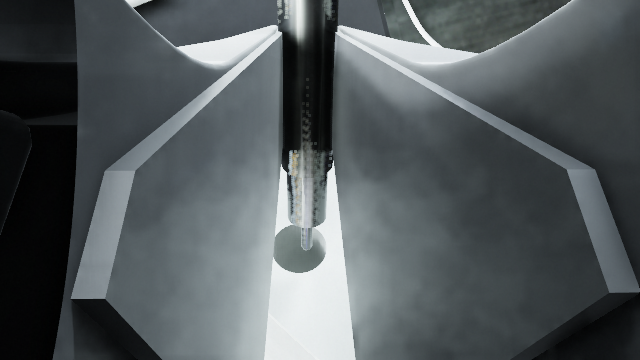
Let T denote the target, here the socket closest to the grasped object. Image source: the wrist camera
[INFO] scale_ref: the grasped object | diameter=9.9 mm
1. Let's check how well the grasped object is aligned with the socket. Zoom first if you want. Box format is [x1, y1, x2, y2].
[160, 80, 410, 330]
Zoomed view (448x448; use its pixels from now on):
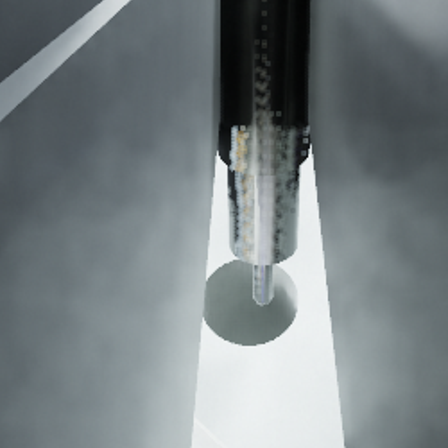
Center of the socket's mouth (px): (249, 300)
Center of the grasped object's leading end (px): (262, 302)
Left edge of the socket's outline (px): (199, 301)
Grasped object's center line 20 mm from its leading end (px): (264, 165)
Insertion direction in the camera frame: [-0.02, 0.56, 0.83]
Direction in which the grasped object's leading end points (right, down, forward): [-0.02, 0.81, 0.59]
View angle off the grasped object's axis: 47 degrees
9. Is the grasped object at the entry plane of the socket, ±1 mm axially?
No
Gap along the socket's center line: 5.9 mm
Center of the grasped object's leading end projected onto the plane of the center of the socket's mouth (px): (263, 324)
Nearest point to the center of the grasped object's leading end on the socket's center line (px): (248, 278)
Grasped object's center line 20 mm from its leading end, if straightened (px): (262, 212)
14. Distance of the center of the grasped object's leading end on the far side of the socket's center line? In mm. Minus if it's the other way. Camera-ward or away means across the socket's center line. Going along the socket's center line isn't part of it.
-3.3
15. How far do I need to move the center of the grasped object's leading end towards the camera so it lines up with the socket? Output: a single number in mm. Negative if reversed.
-3.3
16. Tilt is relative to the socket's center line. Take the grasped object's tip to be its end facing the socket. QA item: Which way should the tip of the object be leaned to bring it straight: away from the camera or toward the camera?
The tip should be leaned 20° away from the camera.
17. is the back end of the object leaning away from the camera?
yes
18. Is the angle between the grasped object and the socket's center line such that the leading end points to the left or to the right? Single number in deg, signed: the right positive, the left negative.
-1
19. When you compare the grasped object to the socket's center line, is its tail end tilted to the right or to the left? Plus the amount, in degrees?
1 degree right
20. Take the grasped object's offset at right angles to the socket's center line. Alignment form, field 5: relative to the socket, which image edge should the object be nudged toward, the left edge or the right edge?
Left edge
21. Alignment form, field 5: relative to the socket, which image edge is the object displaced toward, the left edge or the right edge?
Right edge
